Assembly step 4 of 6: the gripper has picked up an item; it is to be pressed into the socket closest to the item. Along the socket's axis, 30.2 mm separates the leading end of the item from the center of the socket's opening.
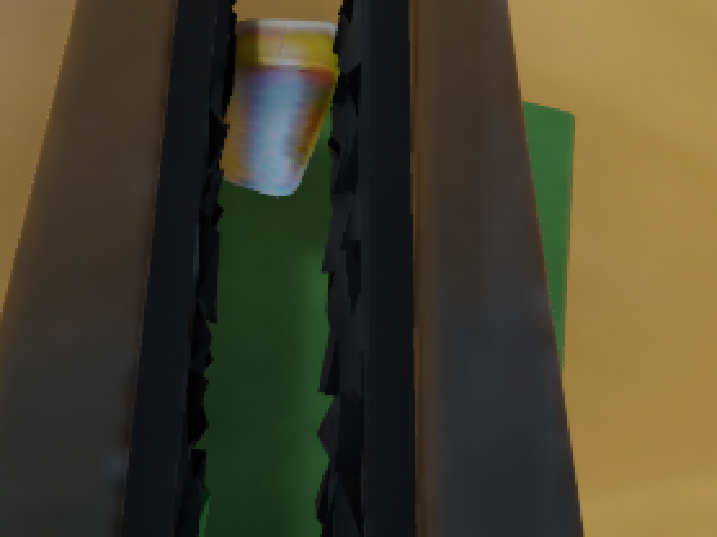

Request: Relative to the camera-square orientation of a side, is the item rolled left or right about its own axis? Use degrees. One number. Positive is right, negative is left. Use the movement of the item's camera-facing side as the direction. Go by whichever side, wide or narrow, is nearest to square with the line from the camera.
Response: +3
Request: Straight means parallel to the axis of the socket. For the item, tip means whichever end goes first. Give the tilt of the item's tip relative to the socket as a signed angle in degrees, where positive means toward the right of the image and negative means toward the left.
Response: +4°
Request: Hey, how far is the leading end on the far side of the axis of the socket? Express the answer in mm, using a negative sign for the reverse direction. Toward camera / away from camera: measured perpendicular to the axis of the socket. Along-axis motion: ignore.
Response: +8
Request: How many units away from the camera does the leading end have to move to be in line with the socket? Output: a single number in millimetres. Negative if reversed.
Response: -8
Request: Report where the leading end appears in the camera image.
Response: (256, 178)
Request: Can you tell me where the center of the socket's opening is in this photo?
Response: (148, 506)
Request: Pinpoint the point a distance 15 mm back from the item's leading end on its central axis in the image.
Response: (292, 37)
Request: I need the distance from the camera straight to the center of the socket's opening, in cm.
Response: 16.9 cm
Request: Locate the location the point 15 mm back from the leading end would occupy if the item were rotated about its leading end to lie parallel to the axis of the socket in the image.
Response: (309, 40)
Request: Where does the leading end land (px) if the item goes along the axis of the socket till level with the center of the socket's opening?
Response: (171, 402)
